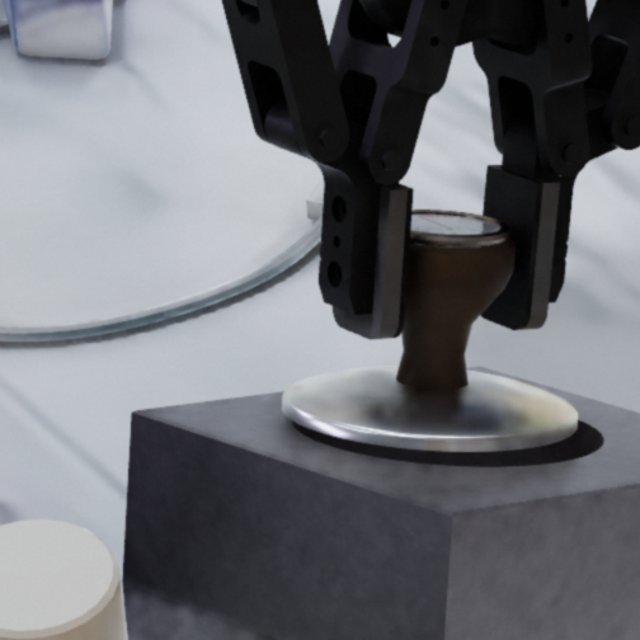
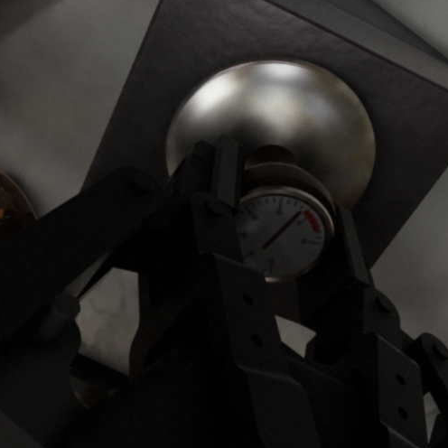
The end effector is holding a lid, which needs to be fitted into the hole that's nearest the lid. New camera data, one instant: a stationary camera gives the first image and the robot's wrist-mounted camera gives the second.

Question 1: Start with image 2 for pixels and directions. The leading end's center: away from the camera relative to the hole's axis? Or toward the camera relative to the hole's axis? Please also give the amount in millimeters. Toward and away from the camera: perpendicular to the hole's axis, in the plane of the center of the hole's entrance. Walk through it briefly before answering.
Image 2: leading end at [270, 155], hole at [269, 163]
Image 1: leading end at [429, 415], hole at [447, 429]
Let g be the gap along the axis, d the offset away from image 2's camera, and s the offset to the right in image 2
s ≈ 0.4 mm
In image 2 it looks -3.0 mm out along the axis: 0.49 g + 0.87 d = -3.0
In image 1 it looks 3.1 mm out along the axis: 0.98 g - 0.06 d + 0.21 s = 3.1
Solving: g = 2.8 mm, d = -5.0 mm
=> Toward, 5.0 mm
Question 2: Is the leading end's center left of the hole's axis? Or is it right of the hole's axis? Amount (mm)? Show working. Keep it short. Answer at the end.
Leading end at [270, 155], hole at [269, 163]
Gap along the axis ≈ 2.8 mm
Pushed straight in, it lands at [270, 151]
Its miss has a component of 1.0 px right
Scale that way ≈ 2.81 px/mm
Offset = 1.0 / 2.81 = 0.4 mm
=> Right, 0.4 mm
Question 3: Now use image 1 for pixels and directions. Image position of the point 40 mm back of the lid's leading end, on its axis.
[440, 255]
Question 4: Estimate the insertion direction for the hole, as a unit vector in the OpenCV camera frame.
[-0.06, 0.98, 0.19]
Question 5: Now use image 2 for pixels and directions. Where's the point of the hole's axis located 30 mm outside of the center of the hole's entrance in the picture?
[272, 210]
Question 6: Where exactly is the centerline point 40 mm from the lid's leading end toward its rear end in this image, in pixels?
[273, 222]
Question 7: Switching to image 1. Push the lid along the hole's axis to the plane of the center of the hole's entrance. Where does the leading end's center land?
[428, 426]
